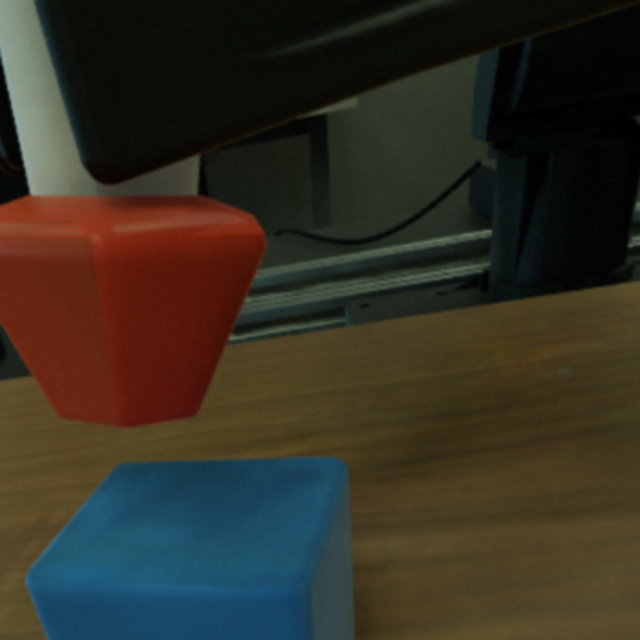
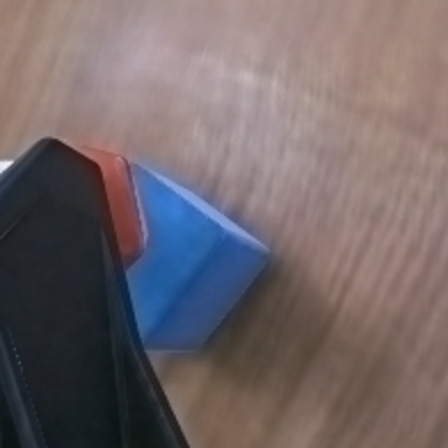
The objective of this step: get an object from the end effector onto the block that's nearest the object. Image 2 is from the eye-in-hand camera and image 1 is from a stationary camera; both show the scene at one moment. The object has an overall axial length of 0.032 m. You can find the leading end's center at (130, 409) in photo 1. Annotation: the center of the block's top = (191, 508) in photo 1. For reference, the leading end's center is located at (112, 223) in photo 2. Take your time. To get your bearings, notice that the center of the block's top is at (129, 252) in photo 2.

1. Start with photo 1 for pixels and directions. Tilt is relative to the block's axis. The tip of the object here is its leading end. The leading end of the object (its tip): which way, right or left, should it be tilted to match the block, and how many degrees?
Right, 9°
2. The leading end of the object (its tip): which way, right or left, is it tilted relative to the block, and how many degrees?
Left, 9°
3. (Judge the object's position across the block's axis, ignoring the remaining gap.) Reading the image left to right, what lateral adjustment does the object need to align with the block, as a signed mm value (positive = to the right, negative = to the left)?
+4 mm
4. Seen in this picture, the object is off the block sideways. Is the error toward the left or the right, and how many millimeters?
Toward the left, 4 mm
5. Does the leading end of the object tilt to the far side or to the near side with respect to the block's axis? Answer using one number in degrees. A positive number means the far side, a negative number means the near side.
-4
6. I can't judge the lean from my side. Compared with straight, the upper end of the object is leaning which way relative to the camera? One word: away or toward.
away
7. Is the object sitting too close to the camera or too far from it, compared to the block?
Too far
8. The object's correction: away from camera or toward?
Toward the camera.
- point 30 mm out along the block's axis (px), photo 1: (127, 176)
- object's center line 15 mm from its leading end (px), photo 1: (117, 233)
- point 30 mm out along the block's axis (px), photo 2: (34, 225)
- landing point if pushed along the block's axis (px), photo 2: (141, 234)
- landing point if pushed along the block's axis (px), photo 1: (153, 510)
